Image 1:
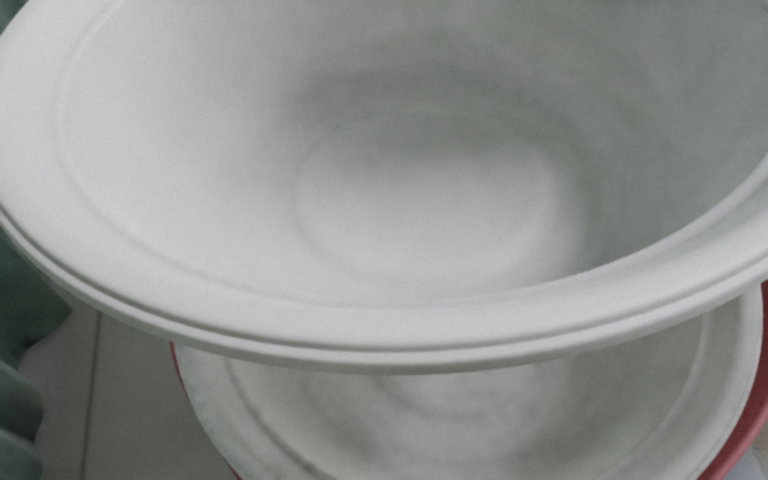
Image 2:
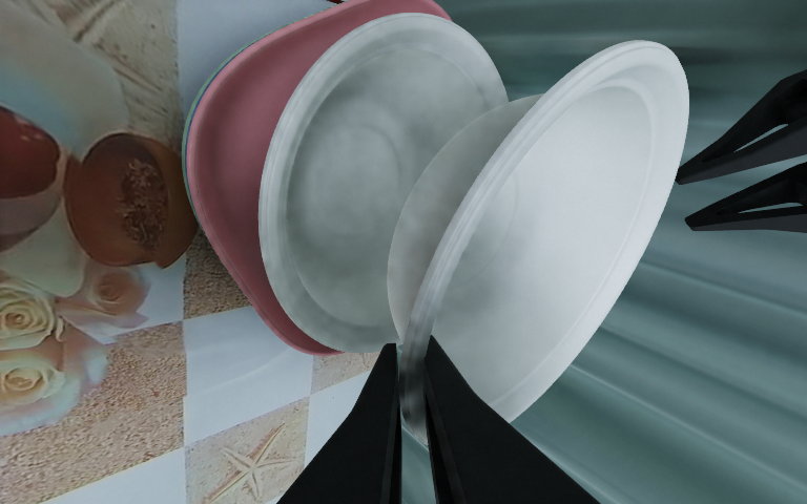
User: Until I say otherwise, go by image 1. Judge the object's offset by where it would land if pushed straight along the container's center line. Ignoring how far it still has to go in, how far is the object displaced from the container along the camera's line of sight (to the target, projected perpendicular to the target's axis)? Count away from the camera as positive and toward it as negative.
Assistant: +1.8 mm
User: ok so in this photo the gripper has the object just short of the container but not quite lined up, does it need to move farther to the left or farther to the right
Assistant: farther to the right
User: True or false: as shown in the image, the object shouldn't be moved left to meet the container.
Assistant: True
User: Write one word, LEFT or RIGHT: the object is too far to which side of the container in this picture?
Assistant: LEFT
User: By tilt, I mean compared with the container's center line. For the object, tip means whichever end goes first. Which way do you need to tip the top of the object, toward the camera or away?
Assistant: toward
